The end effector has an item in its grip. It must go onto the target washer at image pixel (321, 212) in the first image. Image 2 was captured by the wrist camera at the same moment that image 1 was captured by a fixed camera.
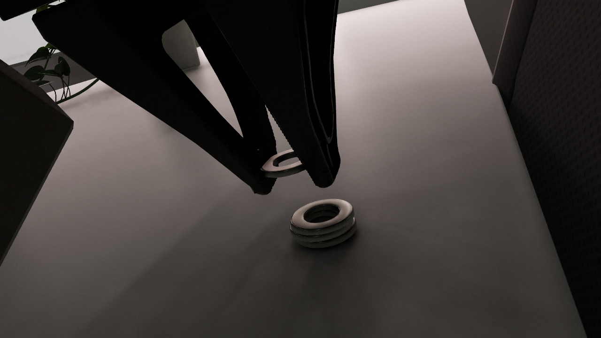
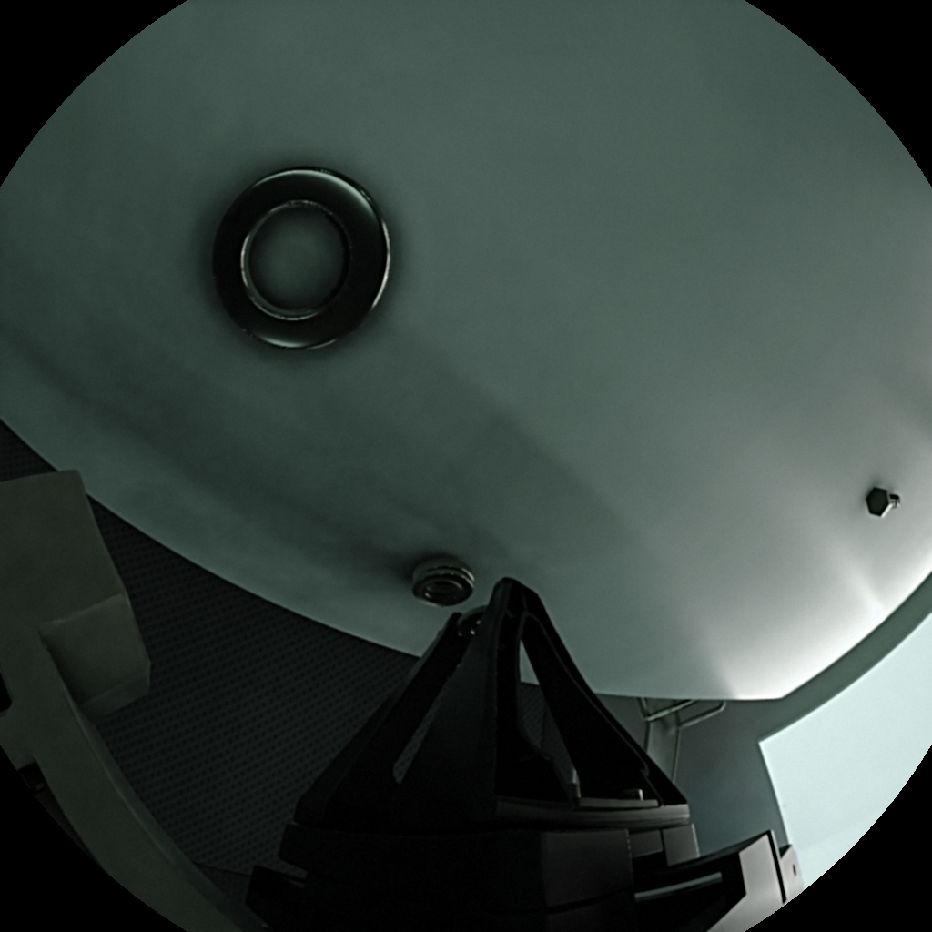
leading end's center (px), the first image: (290, 164)
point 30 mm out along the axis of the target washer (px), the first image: (299, 118)
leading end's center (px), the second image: (489, 622)
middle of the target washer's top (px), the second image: (442, 591)
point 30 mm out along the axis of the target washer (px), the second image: (447, 679)
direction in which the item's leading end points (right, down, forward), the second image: [-0.09, -0.56, 0.82]
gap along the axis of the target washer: 13.2 mm
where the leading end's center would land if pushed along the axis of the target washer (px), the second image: (484, 586)
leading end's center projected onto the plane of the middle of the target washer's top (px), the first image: (300, 200)

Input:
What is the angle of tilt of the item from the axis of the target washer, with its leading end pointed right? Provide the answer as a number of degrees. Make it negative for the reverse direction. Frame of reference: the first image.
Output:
3

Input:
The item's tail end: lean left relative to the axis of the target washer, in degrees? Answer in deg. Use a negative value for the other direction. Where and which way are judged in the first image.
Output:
3

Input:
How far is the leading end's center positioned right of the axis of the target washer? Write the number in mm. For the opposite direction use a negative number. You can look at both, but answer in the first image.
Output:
-5.6

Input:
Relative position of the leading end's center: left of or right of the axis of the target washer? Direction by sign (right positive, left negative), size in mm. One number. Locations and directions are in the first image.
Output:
-5.6

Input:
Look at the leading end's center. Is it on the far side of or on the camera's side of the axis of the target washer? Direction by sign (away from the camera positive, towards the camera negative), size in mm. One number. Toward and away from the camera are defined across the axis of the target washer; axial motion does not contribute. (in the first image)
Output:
12.1

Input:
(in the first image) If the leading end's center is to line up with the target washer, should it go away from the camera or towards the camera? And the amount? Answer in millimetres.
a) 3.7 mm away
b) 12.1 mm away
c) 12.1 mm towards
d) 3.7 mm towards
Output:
c
